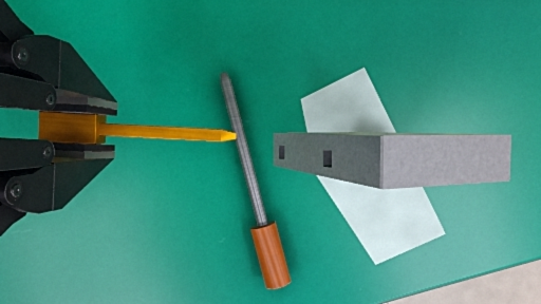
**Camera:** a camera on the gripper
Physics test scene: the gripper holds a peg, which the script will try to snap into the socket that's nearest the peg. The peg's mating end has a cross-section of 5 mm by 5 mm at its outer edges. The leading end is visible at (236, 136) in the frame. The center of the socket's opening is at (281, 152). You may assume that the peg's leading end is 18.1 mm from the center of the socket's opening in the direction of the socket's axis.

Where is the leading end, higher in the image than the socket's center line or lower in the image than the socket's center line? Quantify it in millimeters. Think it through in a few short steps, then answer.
Leading end at (236, 136), socket at (281, 152)
Gap along the axis ≈ 18.1 mm
Pushed straight in, it lands at (276, 135)
Its miss has a component of 16.7 px toward the top of the picture
Scale that way ≈ 2.38 px/mm
Offset = 16.7 / 2.38 = 7.0 mm
Answer: Higher, 7.0 mm
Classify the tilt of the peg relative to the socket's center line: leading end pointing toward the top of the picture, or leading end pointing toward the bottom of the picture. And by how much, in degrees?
Down, 4°
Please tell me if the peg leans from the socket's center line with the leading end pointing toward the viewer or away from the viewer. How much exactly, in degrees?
Toward, 19°
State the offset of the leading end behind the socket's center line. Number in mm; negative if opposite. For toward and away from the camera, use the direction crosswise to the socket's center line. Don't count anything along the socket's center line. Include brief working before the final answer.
Leading end at (236, 136), socket at (281, 152)
Gap along the axis ≈ 18.1 mm
Pushed straight in, it lands at (276, 135)
Its miss has a component of 4.6 px away from the viewer
Scale that way ≈ 0.95 px/mm
Offset = 4.6 / 0.95 = 4.8 mm
Answer: 4.8
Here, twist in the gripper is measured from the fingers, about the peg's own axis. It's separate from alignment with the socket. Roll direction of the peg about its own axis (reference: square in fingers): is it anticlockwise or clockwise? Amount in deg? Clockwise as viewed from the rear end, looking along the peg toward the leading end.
Hard to tell from this view: probably between 35° clockwise and 5° anticlockwise. I'd look again from closer, or from another side.
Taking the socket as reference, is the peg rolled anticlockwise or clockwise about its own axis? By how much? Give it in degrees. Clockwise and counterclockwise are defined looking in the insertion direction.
Can't tell exactly from this view: somewhere between 18° clockwise and 23° anticlockwise. I'd look again from closer, or from another side.
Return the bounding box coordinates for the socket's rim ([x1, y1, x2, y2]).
[279, 145, 284, 159]
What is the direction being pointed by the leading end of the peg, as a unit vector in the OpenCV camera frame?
[1.00, 0.05, 0.06]
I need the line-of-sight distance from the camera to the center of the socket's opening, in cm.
17.3 cm
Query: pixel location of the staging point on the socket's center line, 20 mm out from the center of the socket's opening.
(235, 153)
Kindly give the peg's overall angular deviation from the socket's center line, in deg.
20°
